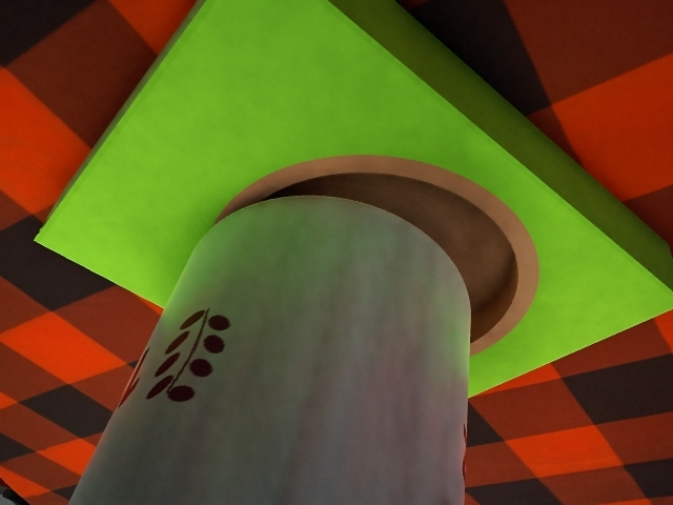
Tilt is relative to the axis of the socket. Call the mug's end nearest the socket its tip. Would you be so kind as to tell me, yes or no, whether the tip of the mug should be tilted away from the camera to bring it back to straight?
No
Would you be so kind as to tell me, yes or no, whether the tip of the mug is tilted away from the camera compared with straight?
Yes
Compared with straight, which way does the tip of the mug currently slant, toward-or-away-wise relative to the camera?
Away from the camera
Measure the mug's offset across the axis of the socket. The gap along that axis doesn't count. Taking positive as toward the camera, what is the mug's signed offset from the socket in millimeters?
-4 mm
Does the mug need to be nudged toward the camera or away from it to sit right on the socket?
Toward it
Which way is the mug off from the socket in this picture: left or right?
left
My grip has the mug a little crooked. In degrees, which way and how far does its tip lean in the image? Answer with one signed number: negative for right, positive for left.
-3°
